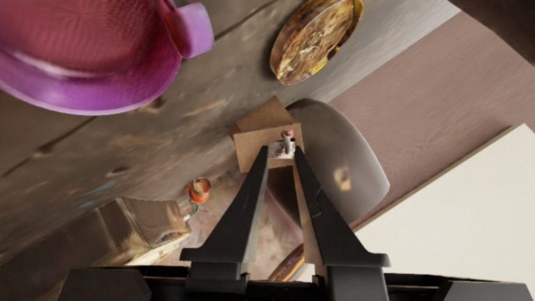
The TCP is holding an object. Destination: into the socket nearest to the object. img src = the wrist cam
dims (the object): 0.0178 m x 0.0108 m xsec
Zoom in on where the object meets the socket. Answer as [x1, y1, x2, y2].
[240, 130, 340, 230]
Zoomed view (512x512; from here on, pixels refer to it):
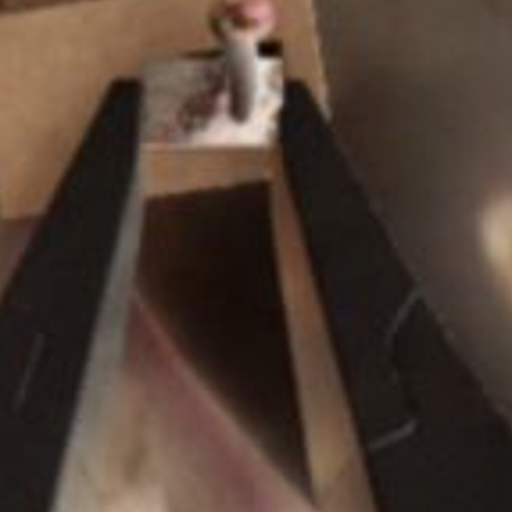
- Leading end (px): [208, 106]
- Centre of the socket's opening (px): [228, 85]
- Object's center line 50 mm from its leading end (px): [240, 63]
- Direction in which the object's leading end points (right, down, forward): [0.01, 0.08, 1.00]
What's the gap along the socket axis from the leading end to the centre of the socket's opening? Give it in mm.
Unclear when looking along the axis: roughly 10 to 27 mm. A side view would help.
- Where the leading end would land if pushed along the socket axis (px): [207, 84]
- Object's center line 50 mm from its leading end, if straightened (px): [209, 188]
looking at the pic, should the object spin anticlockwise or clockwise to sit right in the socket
anticlockwise
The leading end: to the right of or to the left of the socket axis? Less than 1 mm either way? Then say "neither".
Left
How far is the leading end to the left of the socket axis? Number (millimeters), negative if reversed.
3.2
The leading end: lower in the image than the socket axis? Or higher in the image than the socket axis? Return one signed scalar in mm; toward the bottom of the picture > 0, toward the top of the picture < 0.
-0.2
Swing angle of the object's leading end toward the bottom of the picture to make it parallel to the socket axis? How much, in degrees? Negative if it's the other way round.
-13
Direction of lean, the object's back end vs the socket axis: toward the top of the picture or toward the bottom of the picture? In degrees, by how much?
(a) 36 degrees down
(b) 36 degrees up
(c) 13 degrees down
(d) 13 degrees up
d
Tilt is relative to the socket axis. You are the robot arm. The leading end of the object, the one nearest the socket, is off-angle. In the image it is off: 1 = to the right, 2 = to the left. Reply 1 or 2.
2
